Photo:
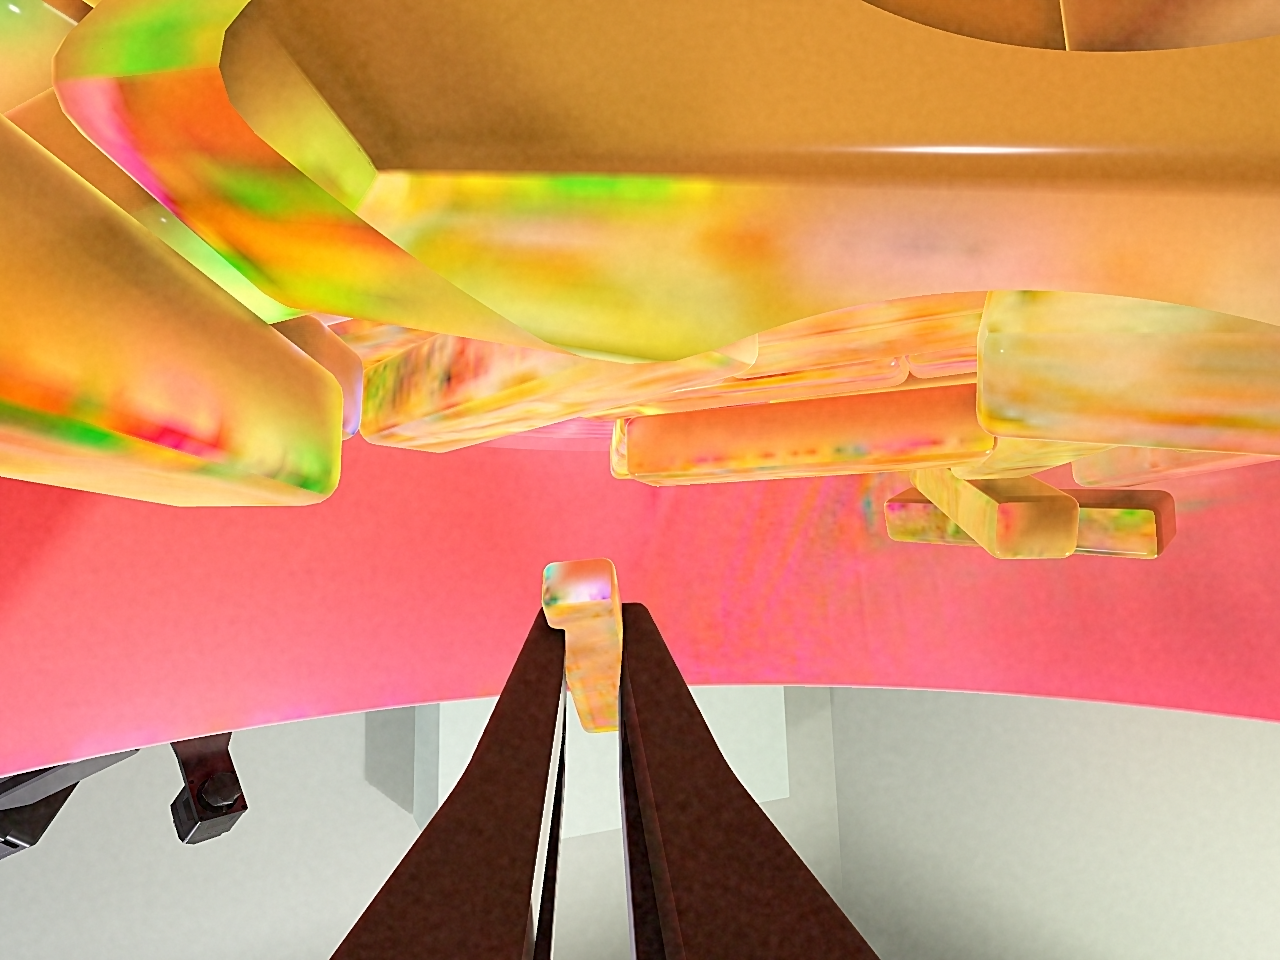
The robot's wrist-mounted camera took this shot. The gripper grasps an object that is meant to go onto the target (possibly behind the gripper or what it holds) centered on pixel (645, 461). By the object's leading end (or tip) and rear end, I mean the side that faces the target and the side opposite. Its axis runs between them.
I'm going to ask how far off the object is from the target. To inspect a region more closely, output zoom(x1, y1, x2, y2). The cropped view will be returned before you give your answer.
zoom(390, 310, 820, 740)
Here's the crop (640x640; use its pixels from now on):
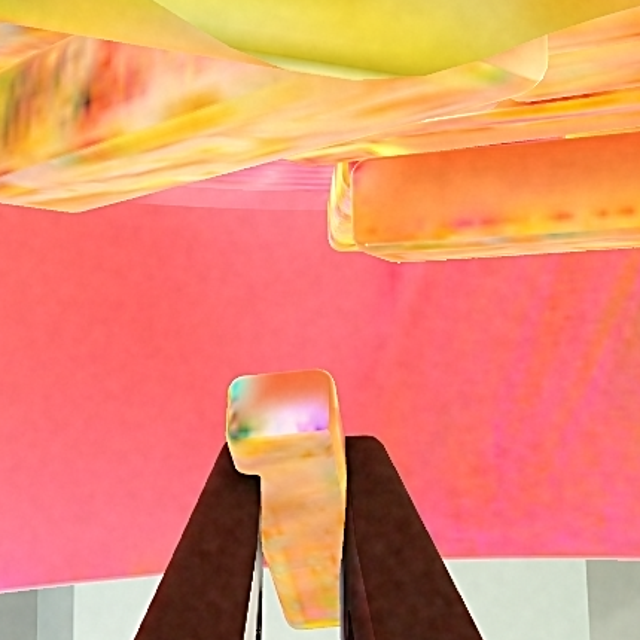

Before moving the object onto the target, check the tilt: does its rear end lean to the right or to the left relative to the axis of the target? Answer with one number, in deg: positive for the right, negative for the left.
1
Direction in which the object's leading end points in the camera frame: [-0.06, -0.72, 0.69]
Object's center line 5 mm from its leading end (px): (307, 526)
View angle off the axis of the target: 80 degrees
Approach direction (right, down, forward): [-0.03, -0.99, 0.15]
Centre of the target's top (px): (379, 225)
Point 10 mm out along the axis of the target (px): (382, 323)
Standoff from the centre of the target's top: 25 mm
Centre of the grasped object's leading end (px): (306, 480)

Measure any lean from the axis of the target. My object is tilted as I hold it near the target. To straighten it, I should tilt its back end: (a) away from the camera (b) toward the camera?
a
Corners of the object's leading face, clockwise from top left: (225, 369), (332, 359), (369, 565), (286, 573)

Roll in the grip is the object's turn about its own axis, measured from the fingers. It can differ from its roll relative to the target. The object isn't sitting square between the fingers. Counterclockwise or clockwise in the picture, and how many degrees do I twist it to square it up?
Clockwise, 9°

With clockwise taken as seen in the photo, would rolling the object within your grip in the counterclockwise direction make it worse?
Yes

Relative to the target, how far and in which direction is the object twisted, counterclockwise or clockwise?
It's twisted 8° counterclockwise.
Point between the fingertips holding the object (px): (302, 478)
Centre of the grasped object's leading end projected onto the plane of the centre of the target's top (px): (302, 226)
